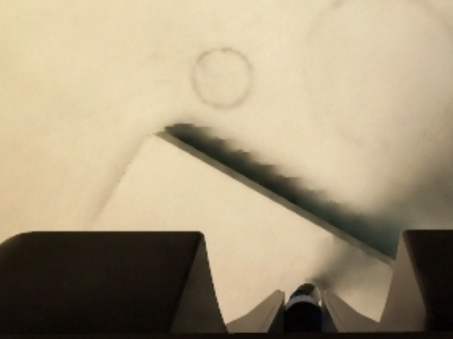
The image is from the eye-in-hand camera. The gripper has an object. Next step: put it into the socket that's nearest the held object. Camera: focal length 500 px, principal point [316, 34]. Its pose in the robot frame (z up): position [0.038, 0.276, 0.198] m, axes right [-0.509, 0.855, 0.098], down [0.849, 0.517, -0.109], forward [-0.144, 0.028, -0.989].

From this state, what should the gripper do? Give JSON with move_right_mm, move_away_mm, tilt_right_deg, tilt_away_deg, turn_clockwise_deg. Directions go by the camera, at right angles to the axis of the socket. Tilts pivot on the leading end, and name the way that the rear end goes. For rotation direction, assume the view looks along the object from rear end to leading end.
{"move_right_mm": 2.6, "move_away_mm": 0.3, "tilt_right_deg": 0, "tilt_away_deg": 10, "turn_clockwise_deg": 0}
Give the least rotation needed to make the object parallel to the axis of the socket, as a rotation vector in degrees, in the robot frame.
[-7, 7, 0]
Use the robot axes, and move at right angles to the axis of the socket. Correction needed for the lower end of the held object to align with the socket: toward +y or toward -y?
+y
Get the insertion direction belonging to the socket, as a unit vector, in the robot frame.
[0.00, 0.00, -1.00]
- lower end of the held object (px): [300, 302]
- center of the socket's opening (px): [307, 297]
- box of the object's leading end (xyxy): [288, 289, 312, 315]
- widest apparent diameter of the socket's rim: 28 px
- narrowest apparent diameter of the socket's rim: 26 px
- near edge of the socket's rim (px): [304, 284]
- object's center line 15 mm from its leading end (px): [301, 313]
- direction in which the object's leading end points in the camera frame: [-0.06, 0.28, 0.96]
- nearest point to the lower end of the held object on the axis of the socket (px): [308, 301]
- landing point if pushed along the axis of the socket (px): [299, 298]
